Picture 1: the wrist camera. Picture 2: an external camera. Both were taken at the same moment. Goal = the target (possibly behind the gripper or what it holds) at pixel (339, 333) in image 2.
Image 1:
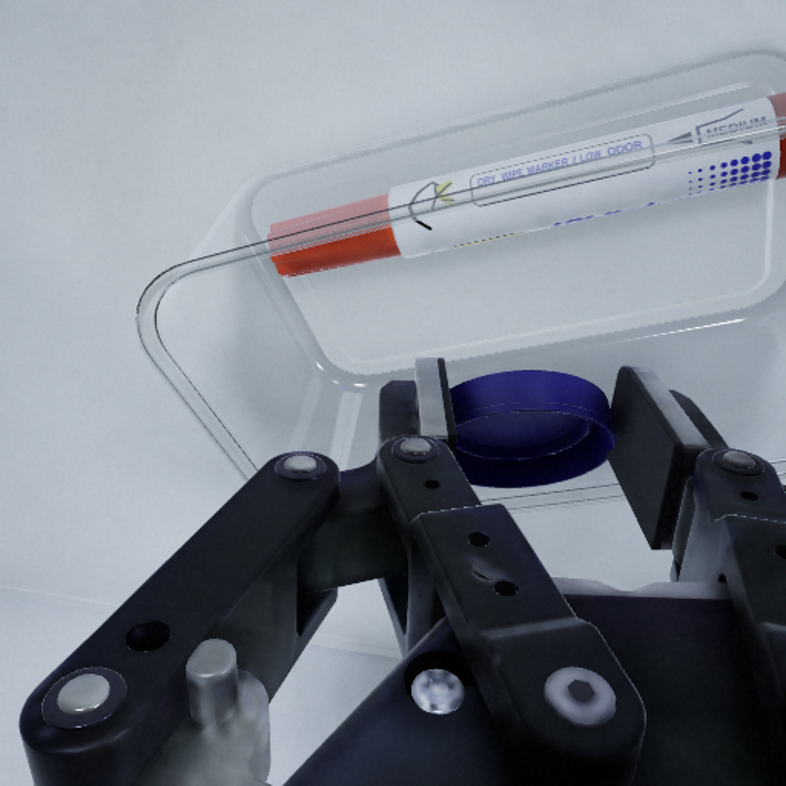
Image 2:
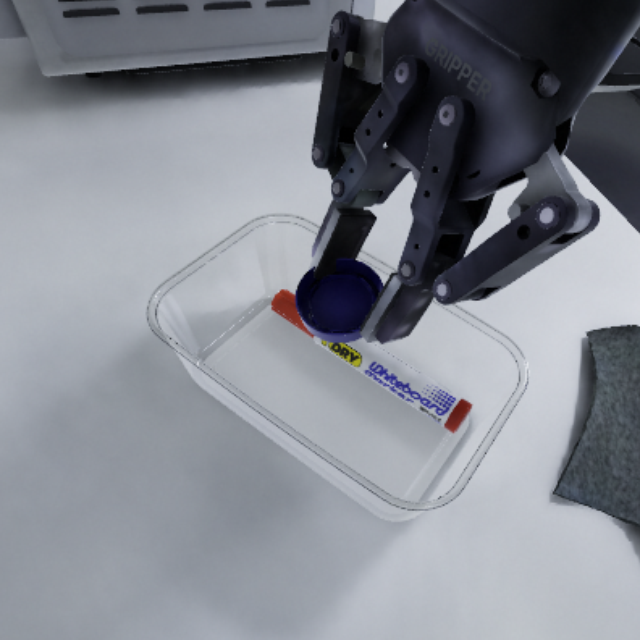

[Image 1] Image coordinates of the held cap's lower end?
[516, 415]

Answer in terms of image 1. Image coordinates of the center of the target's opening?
[533, 384]

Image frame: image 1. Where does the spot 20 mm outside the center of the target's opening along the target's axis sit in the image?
[539, 450]

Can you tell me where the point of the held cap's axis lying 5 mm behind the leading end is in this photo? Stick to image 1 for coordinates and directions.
[518, 434]

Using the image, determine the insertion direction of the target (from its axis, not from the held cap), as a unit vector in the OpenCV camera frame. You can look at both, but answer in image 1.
[0.06, -0.75, 0.66]

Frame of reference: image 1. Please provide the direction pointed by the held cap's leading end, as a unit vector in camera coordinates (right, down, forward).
[0.00, -0.87, 0.49]

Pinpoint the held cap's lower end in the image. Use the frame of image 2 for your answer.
[342, 305]

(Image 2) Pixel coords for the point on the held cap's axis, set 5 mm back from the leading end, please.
[340, 300]

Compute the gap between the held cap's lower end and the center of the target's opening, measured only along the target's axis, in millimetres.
13.5

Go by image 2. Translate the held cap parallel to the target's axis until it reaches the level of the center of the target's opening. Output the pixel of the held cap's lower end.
[340, 323]

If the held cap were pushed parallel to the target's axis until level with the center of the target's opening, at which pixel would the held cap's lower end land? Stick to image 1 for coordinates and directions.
[513, 371]

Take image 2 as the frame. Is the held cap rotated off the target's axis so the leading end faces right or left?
Right

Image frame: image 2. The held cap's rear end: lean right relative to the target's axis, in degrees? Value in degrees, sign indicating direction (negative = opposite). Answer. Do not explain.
-8

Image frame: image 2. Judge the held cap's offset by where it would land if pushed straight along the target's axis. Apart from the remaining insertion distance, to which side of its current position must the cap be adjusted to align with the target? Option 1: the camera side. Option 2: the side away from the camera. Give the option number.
1

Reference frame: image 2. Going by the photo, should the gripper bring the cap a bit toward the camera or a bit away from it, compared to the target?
A bit toward the camera, 6.7 mm.

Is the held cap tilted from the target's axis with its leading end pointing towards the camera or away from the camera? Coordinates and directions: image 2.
Away

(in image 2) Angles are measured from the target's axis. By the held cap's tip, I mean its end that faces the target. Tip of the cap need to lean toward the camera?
Yes

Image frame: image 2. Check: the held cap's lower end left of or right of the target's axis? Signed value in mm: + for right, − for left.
0.2

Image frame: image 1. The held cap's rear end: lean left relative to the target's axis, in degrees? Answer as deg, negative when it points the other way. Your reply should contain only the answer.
-1

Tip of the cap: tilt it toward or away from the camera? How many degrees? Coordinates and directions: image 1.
Away, 13°

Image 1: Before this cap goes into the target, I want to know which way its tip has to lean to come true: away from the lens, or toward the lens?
Away from the lens
